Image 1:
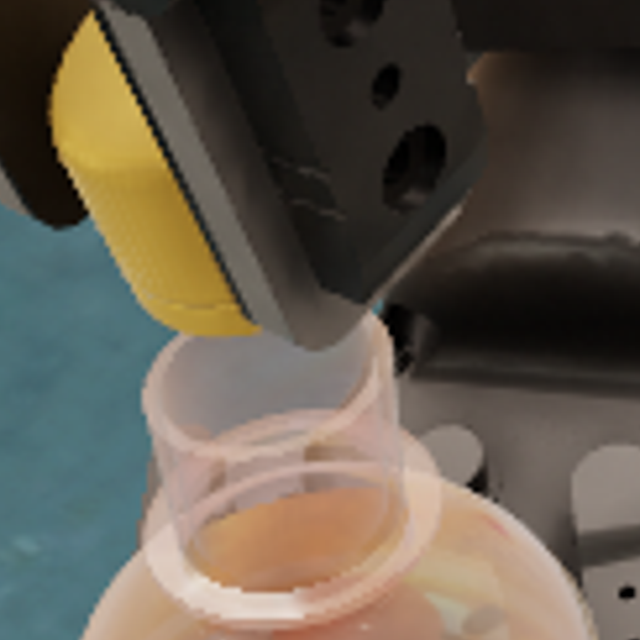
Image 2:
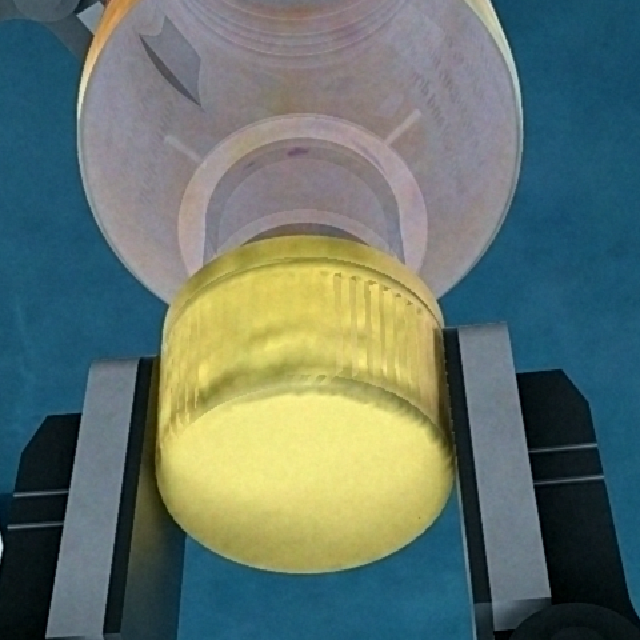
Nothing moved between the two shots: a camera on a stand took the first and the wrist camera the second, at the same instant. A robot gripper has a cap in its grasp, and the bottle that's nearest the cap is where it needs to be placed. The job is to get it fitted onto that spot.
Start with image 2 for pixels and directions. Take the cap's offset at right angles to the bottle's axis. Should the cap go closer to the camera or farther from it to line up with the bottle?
Farther
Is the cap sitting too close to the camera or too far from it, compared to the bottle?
Too close
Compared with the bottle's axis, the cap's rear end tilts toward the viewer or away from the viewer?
away
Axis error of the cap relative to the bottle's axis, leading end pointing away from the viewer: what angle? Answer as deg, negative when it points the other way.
-14
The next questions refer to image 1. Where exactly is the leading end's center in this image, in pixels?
(277,204)
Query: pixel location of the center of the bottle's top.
(264,371)
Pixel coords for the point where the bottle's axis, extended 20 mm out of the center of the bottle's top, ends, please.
(233,198)
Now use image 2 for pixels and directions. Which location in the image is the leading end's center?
(304,342)
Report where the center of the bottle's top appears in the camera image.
(304,305)
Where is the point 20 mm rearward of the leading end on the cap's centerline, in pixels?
(305,484)
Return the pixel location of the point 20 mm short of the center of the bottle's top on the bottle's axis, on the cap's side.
(305,394)
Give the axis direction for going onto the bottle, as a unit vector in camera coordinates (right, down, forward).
[0.00, -0.44, 0.90]
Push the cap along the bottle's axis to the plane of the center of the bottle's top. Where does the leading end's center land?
(303,271)
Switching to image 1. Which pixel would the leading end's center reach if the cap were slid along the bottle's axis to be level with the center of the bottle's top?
(300,347)
